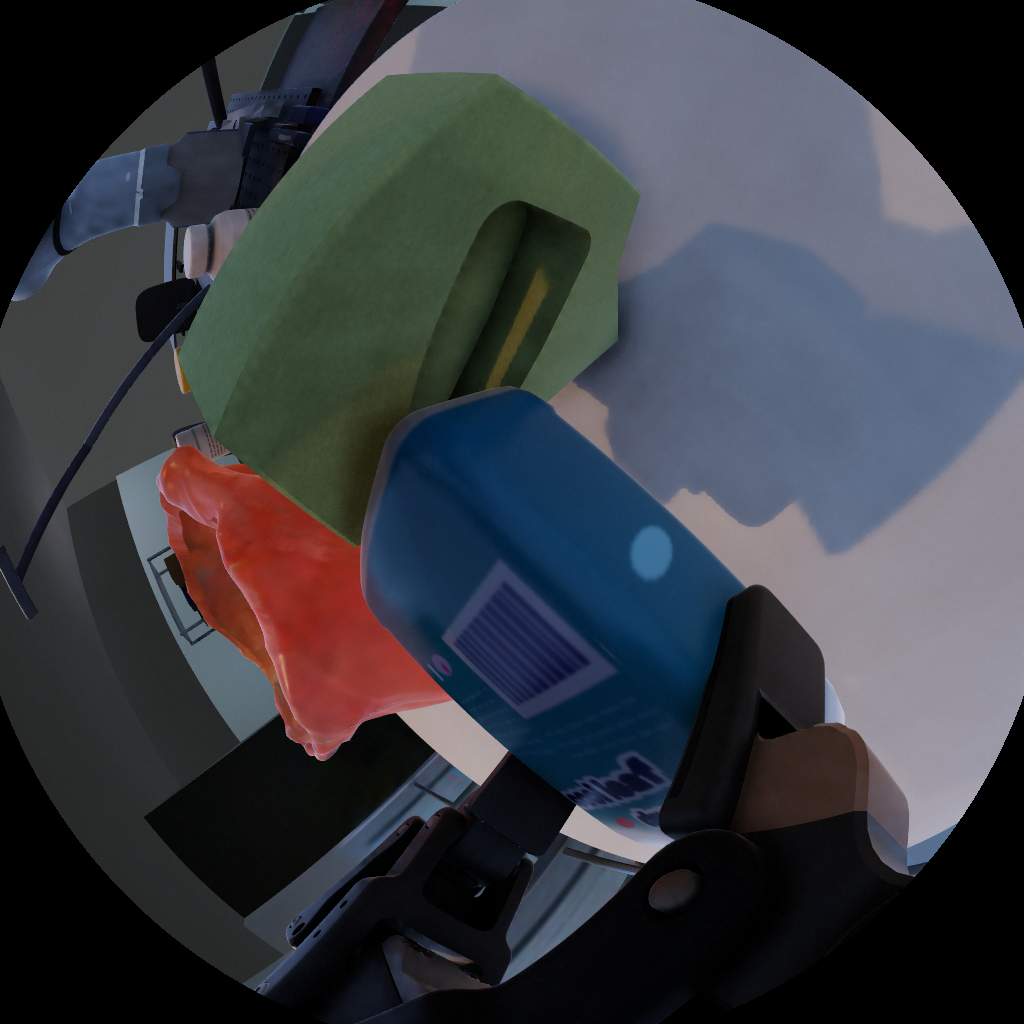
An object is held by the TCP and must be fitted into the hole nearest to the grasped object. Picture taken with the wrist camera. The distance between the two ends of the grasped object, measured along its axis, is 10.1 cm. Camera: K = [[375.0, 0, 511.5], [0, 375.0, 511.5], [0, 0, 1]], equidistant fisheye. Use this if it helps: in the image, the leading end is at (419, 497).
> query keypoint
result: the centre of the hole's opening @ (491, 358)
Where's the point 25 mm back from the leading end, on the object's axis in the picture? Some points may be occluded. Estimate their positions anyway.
(504, 582)

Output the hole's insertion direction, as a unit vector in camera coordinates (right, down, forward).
[-0.72, -0.66, 0.19]

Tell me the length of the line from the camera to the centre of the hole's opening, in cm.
8.1 cm

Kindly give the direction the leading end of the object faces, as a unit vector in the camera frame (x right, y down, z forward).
[-0.71, -0.67, 0.20]

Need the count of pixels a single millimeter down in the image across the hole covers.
4.6

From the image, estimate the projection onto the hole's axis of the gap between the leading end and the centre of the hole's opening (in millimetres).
7.9

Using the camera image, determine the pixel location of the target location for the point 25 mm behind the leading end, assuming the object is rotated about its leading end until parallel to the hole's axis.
(505, 581)

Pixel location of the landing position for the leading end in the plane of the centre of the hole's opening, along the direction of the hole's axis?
(396, 473)

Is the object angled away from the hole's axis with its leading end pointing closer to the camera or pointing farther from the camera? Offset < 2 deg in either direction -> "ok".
ok

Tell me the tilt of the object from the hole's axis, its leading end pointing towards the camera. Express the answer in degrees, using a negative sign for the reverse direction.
-1

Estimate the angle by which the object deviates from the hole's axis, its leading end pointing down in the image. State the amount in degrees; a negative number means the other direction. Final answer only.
-1

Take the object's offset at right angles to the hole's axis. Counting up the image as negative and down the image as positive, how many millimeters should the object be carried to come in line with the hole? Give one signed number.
-31.9 mm

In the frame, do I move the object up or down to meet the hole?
up
